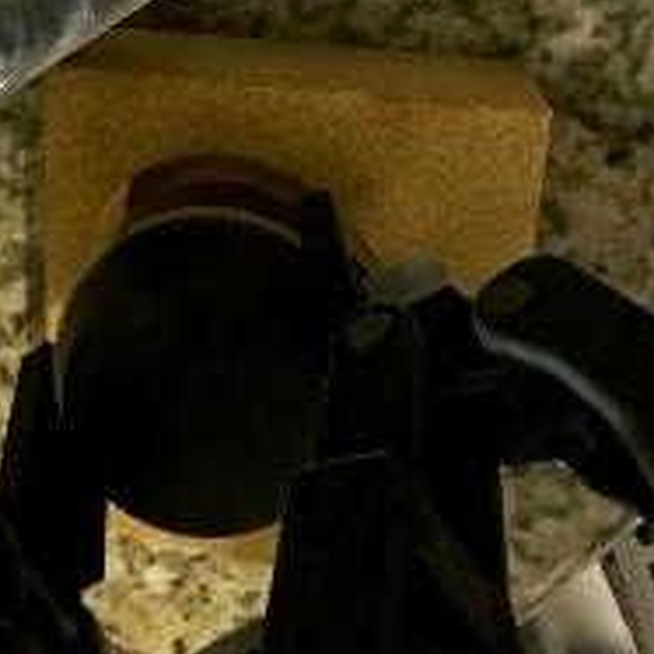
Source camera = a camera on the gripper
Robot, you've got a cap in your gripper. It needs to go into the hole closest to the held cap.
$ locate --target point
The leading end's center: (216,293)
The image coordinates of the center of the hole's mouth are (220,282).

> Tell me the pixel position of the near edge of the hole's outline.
(267,163)

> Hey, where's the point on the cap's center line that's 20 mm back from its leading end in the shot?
(210,343)

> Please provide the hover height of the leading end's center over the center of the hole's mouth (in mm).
4

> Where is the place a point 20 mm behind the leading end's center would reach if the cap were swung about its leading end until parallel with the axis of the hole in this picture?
(193,349)

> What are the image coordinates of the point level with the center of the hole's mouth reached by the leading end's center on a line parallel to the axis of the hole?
(220,282)

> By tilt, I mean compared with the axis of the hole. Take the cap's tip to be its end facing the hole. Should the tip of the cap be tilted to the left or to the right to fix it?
The tip should be tilted to the right.

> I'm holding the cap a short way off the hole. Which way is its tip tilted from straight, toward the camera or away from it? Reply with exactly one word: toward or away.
away

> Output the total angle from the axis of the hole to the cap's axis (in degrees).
10
